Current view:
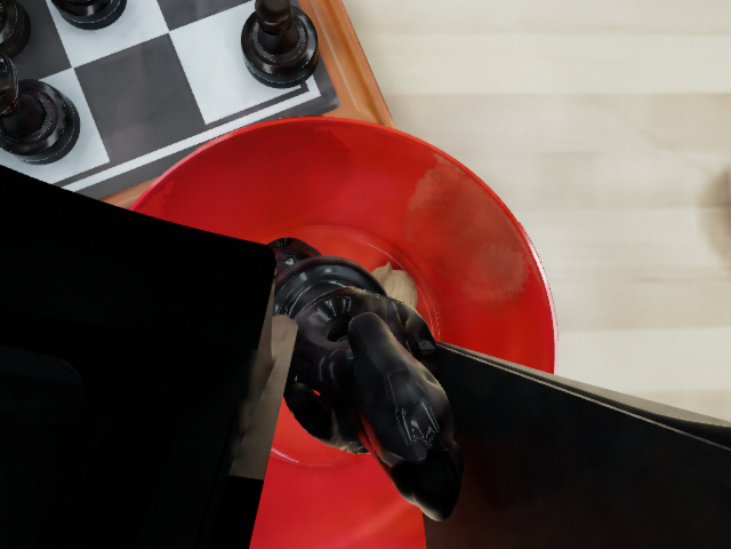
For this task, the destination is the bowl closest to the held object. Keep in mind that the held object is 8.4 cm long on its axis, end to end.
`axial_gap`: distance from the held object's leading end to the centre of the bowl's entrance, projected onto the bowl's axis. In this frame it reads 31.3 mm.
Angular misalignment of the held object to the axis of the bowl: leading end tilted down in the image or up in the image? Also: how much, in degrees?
Up, 10°
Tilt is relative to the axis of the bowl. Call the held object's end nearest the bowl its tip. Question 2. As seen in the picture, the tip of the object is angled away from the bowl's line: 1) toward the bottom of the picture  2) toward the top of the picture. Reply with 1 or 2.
2
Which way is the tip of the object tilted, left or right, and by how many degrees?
Left, 6 degrees
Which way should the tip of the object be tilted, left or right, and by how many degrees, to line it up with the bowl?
Right, 6 degrees
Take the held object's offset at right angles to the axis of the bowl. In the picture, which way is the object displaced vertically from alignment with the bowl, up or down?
Up
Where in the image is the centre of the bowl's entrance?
[322, 348]
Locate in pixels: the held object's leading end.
[325, 321]
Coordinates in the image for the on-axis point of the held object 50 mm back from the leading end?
[361, 371]
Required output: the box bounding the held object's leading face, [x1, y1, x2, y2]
[259, 255, 389, 385]
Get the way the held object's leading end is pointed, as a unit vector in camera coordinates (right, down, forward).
[-0.17, -0.08, 0.98]
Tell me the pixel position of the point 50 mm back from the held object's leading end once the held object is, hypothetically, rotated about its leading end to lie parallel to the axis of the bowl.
[325, 318]
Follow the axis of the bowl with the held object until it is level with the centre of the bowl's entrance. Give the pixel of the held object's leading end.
[325, 322]
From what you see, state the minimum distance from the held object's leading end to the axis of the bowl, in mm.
7.6 mm
